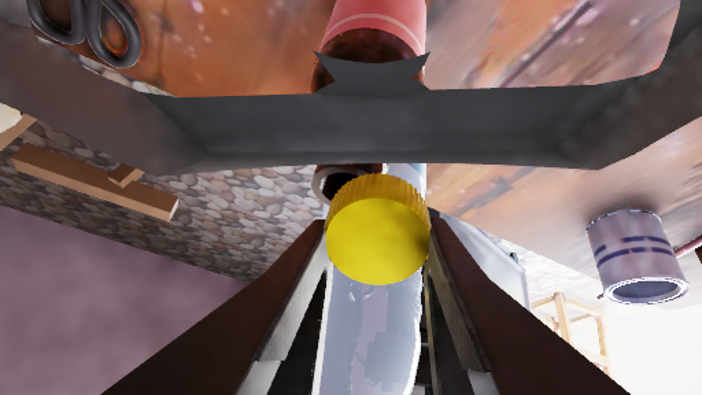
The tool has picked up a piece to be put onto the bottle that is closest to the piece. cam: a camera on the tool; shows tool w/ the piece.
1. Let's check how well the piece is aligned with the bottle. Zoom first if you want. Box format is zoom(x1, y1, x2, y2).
zoom(240, 80, 470, 310)
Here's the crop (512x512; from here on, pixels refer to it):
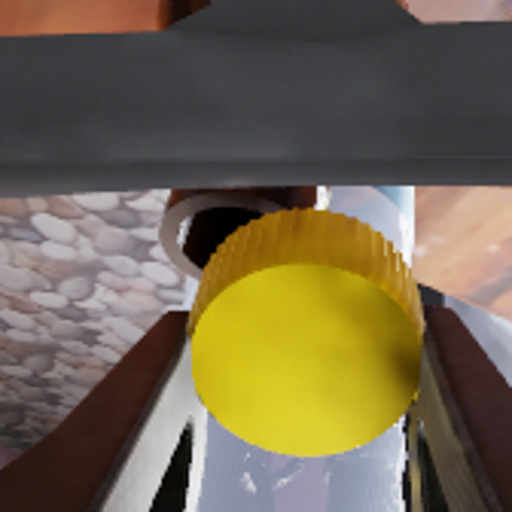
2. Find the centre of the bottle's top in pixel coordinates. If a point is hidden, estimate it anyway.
[237, 246]
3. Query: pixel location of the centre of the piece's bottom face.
[306, 309]
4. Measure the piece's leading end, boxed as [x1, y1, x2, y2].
[197, 207, 419, 399]
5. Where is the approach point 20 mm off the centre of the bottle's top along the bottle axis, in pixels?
[216, 356]
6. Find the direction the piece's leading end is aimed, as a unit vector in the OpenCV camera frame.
[0.09, -0.46, 0.89]
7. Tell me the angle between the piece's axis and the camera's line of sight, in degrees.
31 degrees
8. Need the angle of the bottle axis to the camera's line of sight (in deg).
53 degrees
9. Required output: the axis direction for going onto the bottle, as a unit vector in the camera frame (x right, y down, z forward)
[0.14, -0.79, 0.59]
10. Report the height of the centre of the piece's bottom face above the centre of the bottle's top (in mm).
13.5 mm
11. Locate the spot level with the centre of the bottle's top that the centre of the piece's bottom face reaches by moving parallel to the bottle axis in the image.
[315, 235]
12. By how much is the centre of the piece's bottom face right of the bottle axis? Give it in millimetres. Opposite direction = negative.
11.5
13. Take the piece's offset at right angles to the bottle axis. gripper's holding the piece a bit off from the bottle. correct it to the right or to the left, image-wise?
to the left
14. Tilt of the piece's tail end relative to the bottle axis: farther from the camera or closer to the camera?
Closer
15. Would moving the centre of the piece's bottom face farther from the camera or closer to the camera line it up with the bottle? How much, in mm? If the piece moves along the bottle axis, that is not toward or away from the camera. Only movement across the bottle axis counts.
Farther, 5.7 mm
